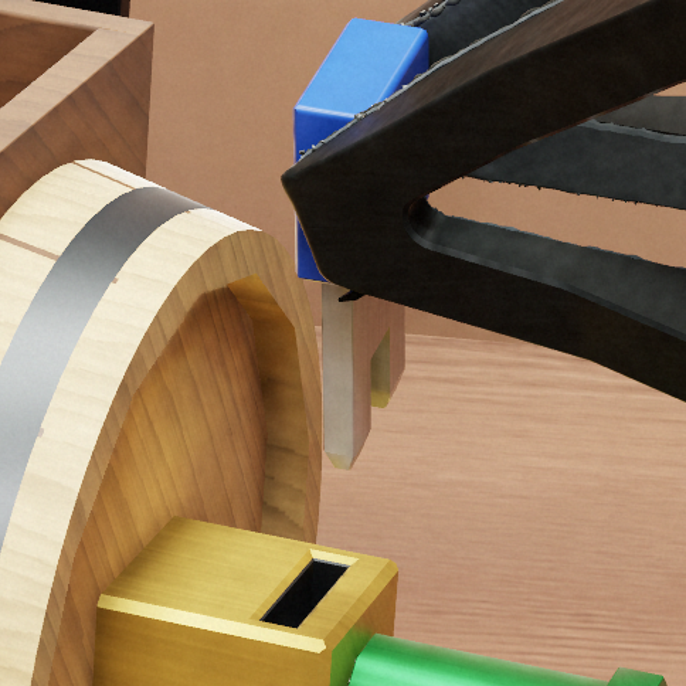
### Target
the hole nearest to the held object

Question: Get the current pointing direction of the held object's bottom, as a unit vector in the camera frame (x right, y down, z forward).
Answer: [0.00, 0.83, 0.56]
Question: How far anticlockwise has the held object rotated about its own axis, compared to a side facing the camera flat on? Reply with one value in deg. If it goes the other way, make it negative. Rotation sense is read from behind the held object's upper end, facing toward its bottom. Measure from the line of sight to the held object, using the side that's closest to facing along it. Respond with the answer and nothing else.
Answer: -18
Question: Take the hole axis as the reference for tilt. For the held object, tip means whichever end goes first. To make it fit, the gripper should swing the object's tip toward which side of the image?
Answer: Left
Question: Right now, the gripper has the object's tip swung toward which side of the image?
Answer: Right
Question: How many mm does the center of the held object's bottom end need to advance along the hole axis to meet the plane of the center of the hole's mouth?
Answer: 23 mm
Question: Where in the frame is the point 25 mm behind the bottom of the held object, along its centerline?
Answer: (363, 254)
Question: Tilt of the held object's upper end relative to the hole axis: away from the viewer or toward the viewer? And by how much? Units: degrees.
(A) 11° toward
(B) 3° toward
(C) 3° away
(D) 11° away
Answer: A
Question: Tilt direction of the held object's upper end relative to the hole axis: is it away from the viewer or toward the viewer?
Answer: toward
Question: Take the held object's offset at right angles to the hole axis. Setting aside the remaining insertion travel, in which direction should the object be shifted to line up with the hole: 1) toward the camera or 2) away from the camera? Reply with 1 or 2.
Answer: 2
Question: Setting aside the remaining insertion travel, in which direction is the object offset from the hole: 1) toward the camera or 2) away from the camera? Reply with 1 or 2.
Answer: 1
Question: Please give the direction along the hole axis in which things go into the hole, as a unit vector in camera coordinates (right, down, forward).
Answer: [-0.07, 0.92, 0.39]
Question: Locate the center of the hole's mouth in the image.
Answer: (304, 588)
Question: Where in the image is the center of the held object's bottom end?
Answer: (364, 429)
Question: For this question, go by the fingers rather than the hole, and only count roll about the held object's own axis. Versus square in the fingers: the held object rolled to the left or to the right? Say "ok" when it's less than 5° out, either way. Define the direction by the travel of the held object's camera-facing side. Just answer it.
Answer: ok
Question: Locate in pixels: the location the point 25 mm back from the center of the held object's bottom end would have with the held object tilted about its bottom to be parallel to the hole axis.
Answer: (379, 236)
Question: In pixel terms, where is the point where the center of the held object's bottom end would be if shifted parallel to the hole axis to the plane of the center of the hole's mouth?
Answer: (351, 605)
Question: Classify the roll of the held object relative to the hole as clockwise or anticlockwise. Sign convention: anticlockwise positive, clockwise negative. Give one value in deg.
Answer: 1
